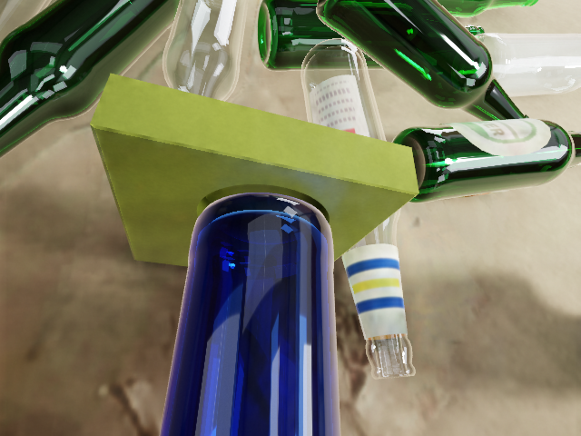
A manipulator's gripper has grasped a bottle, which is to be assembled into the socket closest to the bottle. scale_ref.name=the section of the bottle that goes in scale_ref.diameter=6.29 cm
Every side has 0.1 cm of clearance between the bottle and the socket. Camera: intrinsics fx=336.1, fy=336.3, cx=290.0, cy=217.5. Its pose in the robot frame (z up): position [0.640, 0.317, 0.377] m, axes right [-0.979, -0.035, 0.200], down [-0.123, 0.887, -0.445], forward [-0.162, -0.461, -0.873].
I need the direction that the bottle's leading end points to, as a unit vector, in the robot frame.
[0.02, -1.00, -0.01]
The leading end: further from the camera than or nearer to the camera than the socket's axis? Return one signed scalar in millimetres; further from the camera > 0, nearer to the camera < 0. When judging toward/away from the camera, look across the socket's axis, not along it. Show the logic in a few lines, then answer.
Leading end at [264, 221], socket at [263, 220]
Gap along the axis ≈ 5.0 mm
Pushed straight in, it lands at [265, 212]
Its miss has a component of 8.0 px nearer to the camera
Scale that way ≈ 0.95 px/mm
Offset = 8.0 / 0.95 = 8.4 mm
So: -8.4
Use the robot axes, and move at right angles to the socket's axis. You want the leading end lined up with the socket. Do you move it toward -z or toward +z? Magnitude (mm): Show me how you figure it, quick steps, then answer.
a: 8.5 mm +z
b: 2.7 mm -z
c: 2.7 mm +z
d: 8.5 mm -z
Move to the right ≈ -0.6 mm, along [-1.00, 0.00, 0.10]
Move further from the camera ≈ 8.4 mm, along [-0.10, 0.00, -1.00]
z: -0.6 × 0.1 + 8.4 × -1.0 = -8.5 mm
So: d
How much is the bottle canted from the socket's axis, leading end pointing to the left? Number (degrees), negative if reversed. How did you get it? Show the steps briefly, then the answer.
Leading end at [264, 221]
50 mm back along its center line: [258, 333]
If it were straight, that would be at [255, 333]
The difference has a component of 2.2 px to the right
At about 2.51 px/mm, that's 2.2 / 2.51 = 0.9 mm
Its back end leans asin(0.9 / 50) = 1° that way, so its leading end points to the left
So: 1
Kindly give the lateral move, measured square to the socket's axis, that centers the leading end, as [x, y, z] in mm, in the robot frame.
[-0.3, 0.0, -8.4]
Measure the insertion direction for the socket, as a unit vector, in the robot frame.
[0.00, -1.00, 0.00]
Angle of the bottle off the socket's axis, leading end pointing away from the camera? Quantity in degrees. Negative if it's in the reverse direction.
1
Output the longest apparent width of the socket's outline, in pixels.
133 px
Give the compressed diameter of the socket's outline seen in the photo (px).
61 px
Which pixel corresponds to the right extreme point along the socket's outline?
[328, 225]
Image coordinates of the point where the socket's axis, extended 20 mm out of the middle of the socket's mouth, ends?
[260, 258]
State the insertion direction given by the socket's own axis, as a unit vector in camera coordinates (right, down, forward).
[0.04, -0.89, 0.46]
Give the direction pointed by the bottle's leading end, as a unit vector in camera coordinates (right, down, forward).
[0.02, -0.88, 0.47]
